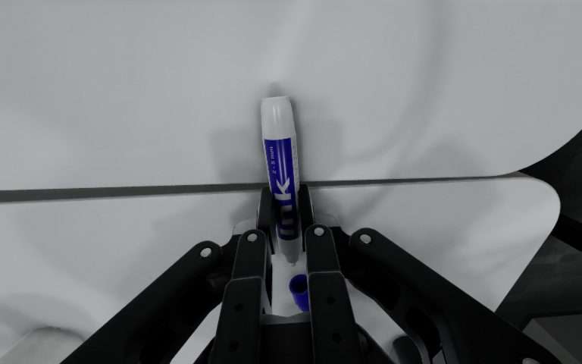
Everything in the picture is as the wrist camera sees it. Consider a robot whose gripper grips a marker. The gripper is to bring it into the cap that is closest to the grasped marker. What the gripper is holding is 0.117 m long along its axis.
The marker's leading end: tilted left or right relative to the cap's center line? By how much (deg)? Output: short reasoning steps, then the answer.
Leading end at [293, 264]
50 mm back along its center line: [287, 210]
If it were straight, that would be at [275, 211]
The difference has a component of 11.8 px right
At about 1.55 px/mm, that's 11.8 / 1.55 = 7.6 mm
Its rear end leans asin(7.6 / 50) = 9° that way, so its leading end points left
Answer: left, 9 degrees
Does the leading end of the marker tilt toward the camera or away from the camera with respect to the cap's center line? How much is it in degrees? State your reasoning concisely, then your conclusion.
Leading end at [293, 264]
50 mm back along its center line: [287, 210]
If it were straight, that would be at [275, 211]
The difference has a component of 2.0 px toward the camera
At about 0.85 px/mm, that's 2.0 / 0.85 = 2.4 mm
Its rear end leans asin(2.4 / 50) = 3° that way, so its leading end points away from the camera
Answer: away, 3 degrees
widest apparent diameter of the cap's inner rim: 19 px
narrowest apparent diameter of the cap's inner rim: 16 px
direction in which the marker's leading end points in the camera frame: [0.08, 0.89, 0.45]
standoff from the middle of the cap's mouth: 23.7 mm
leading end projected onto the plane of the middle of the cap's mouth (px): [299, 284]
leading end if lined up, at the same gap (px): [293, 264]
